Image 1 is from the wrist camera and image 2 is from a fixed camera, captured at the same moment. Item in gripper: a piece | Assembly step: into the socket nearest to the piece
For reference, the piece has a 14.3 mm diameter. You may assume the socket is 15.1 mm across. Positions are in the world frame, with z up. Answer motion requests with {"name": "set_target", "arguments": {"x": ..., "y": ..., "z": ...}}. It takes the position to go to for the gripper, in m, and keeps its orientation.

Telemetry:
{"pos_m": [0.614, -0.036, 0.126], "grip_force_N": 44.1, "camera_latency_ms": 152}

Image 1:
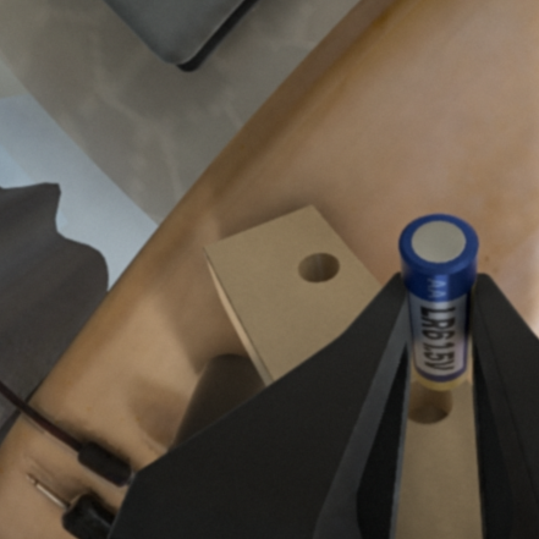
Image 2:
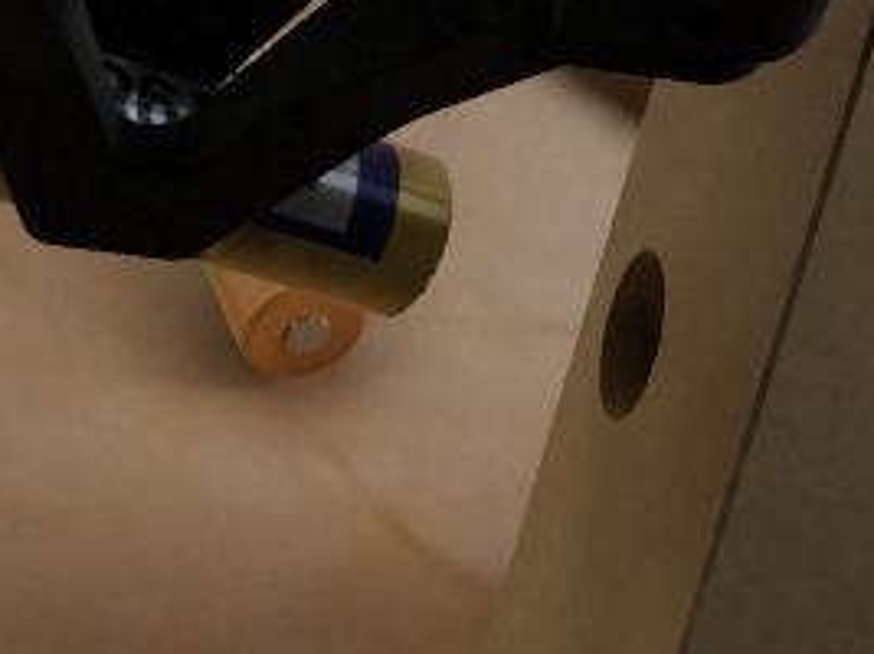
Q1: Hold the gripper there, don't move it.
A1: {"name": "set_target", "arguments": {"x": 0.614, "y": -0.036, "z": 0.126}}
